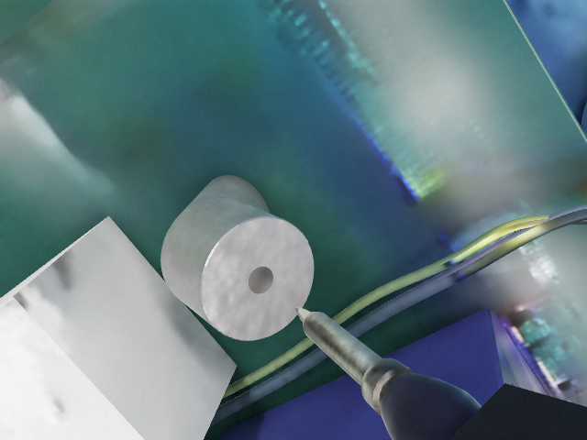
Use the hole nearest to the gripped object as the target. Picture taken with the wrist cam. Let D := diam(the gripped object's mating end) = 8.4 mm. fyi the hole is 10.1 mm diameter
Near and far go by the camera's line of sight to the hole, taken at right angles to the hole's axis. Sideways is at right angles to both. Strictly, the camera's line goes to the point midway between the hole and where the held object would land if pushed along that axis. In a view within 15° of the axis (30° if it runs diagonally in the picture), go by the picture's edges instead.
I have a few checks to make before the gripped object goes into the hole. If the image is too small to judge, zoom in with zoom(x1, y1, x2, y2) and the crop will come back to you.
zoom(170, 190, 370, 390)
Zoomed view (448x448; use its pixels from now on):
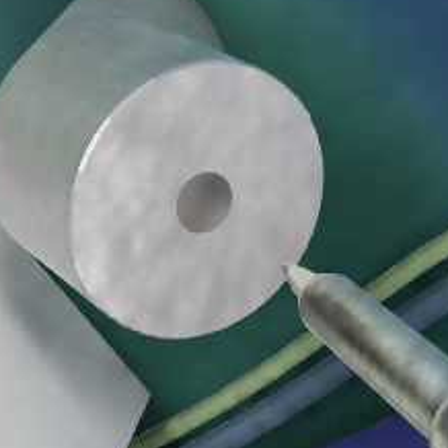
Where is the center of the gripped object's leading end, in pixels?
[282, 264]
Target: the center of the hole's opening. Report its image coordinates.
[204, 202]
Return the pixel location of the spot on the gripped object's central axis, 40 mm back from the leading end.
[403, 367]
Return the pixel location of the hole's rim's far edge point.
[226, 216]
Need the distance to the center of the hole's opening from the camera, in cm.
23.7 cm
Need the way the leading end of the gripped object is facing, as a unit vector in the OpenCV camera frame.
[-0.36, -0.18, 0.92]
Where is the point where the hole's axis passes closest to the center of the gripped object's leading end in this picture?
[292, 254]
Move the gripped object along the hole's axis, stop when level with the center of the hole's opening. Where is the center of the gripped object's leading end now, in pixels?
[195, 211]
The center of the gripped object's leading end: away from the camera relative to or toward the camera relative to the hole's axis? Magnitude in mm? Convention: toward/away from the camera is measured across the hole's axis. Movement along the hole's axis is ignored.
Toward, 1 mm
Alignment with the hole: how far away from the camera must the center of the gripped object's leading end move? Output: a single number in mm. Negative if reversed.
1
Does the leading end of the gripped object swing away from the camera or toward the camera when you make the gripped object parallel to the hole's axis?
Toward
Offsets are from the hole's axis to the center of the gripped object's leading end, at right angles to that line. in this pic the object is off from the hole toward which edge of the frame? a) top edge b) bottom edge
b
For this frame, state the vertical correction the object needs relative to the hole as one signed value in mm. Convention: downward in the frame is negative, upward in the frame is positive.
+2 mm
